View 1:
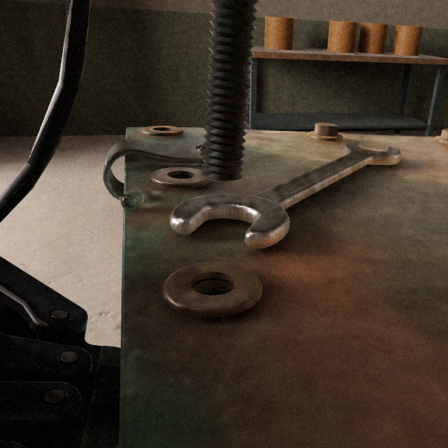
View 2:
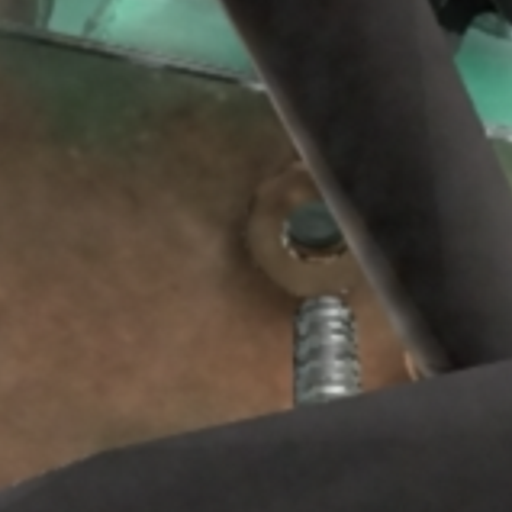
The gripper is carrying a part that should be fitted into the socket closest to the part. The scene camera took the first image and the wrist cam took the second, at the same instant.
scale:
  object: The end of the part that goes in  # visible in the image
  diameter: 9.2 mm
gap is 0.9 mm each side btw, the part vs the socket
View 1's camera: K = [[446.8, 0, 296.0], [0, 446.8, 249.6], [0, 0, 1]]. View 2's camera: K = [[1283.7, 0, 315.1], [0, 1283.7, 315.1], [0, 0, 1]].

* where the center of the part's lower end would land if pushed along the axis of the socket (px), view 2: (319, 241)
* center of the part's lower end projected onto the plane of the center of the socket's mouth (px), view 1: (219, 281)
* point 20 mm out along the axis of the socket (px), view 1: (215, 207)
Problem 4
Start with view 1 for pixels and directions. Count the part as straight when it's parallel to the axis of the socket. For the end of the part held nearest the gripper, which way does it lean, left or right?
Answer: right
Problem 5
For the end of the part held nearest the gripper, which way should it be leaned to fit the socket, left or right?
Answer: left
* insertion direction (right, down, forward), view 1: [-0.10, 0.90, 0.43]
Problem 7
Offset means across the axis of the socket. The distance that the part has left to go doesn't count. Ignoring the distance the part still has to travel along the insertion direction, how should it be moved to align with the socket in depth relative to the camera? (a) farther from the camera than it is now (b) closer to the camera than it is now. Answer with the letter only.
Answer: b
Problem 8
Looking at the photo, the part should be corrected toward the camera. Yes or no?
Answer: Yes
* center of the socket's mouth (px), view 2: (317, 232)
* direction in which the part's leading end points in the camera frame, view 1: [-0.14, 0.90, 0.40]
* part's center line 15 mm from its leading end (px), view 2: (326, 379)
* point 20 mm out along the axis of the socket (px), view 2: (320, 289)
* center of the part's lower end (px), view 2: (323, 321)
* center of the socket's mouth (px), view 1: (213, 283)
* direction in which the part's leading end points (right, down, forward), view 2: [-0.02, -0.52, 0.86]
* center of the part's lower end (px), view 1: (222, 177)
